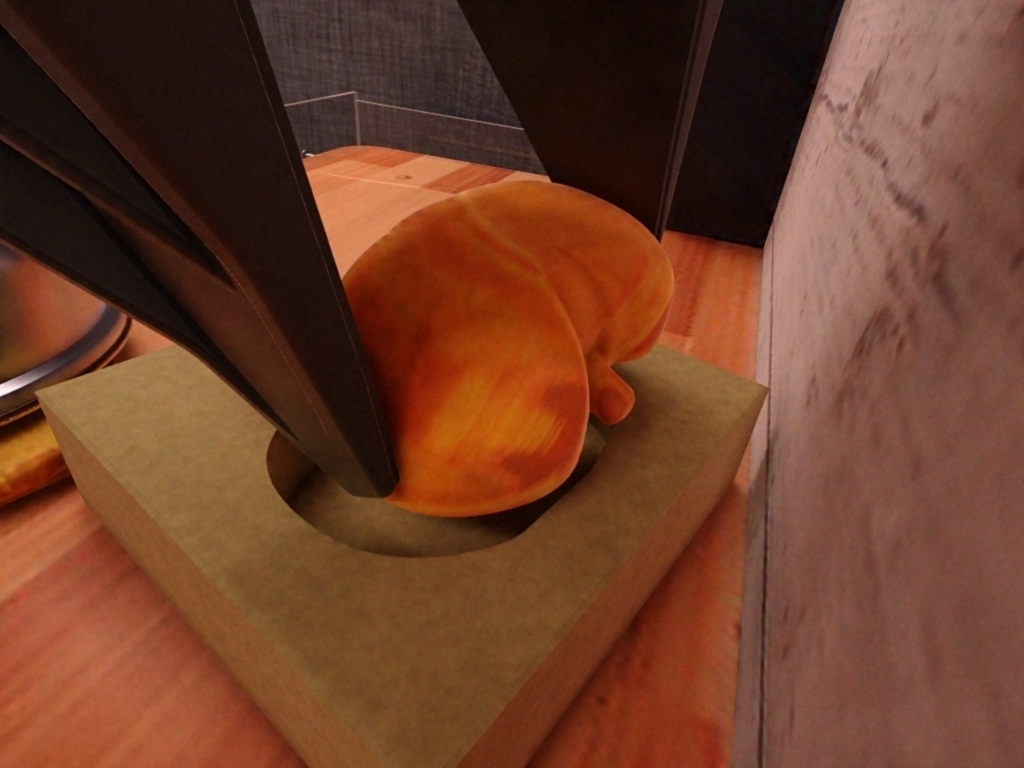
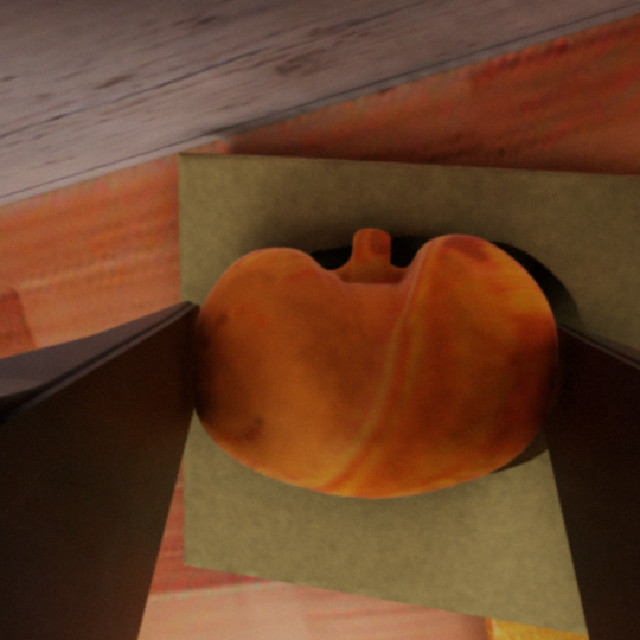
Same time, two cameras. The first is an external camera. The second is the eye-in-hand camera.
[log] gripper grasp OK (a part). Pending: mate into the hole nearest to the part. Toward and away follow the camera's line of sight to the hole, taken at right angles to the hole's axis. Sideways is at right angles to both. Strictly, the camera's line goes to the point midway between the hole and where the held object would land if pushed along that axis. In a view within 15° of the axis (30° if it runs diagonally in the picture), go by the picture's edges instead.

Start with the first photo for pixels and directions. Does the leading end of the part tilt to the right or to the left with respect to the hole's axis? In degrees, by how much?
5° right

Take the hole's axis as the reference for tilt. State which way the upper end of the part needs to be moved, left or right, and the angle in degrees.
Right, 5 degrees

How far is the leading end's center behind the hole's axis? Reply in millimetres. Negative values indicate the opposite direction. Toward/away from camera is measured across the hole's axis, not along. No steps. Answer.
+3

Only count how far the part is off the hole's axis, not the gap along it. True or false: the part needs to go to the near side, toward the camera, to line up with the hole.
True

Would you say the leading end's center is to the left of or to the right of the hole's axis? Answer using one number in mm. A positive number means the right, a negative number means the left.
+6

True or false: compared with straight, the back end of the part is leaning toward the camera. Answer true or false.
true

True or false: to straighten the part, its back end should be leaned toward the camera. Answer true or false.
false
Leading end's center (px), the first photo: (499, 357)
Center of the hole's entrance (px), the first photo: (462, 409)
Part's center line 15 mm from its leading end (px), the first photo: (496, 284)
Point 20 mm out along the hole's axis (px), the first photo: (466, 304)
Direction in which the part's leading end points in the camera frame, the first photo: [0.02, 0.69, 0.72]
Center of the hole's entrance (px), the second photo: (410, 364)
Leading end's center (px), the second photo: (370, 360)
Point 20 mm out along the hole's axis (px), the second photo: (394, 394)
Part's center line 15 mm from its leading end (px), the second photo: (375, 379)
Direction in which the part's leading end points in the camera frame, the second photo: [-0.01, -0.23, 0.97]
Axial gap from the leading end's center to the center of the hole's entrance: 9 mm
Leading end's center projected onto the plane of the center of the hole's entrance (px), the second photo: (379, 349)
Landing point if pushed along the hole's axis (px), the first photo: (496, 400)

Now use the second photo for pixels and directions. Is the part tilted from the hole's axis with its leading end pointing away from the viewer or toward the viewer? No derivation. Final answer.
Away

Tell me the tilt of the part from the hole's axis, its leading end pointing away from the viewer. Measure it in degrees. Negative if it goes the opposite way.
+10
